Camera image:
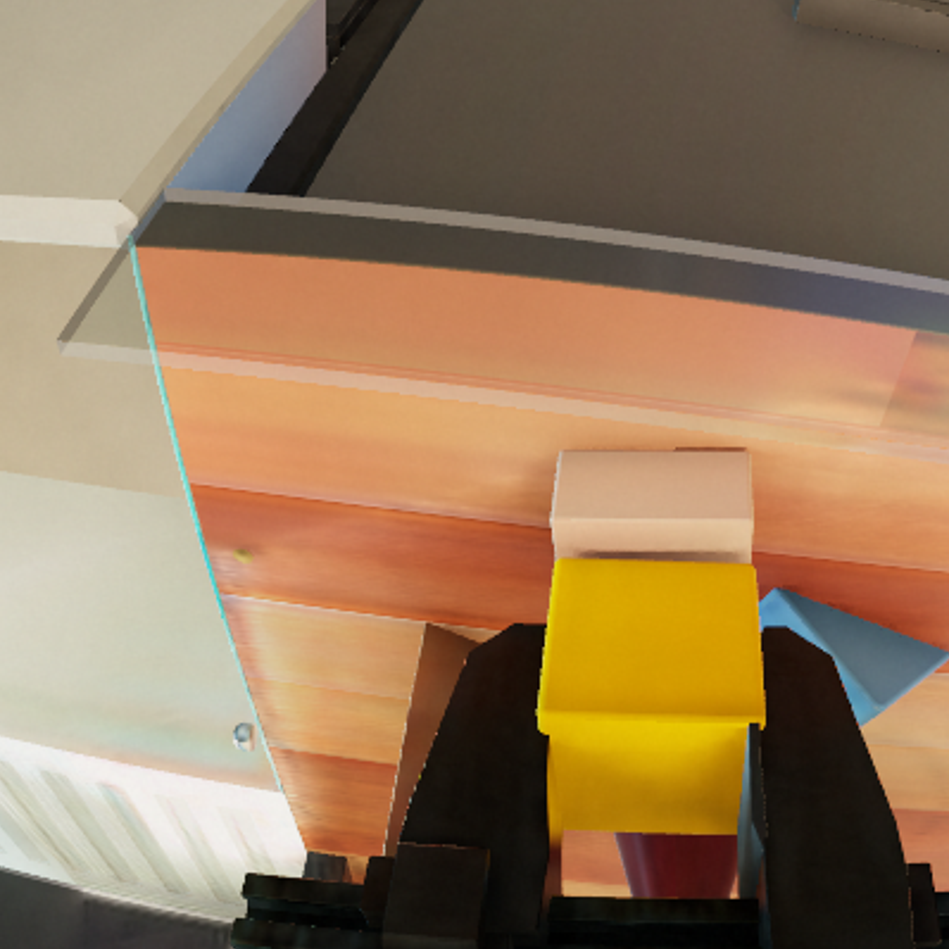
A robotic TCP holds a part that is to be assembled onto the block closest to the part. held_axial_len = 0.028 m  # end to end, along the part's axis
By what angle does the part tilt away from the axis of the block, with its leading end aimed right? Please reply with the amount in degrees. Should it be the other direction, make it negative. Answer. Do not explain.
0
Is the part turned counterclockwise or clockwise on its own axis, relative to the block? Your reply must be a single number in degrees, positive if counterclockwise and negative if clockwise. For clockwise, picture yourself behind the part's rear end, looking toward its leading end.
-3
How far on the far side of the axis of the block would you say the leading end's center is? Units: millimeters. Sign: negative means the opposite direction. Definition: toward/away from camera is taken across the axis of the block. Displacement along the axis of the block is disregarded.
5
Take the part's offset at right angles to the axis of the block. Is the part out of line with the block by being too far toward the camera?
No
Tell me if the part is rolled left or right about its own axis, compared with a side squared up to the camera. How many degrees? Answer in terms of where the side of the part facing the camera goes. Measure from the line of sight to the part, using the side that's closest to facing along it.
0°
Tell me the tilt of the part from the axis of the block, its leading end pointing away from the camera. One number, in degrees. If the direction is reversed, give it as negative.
6
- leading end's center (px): (653, 623)
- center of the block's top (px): (653, 584)
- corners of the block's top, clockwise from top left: (548, 519), (755, 521), (746, 640), (566, 638)
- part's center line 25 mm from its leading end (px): (649, 762)
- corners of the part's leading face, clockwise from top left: (554, 553), (756, 560), (739, 684), (562, 678)
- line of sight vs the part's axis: 49°
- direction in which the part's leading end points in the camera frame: [0.00, -0.66, 0.75]
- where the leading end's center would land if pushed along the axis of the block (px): (653, 604)
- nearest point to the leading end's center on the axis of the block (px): (652, 603)
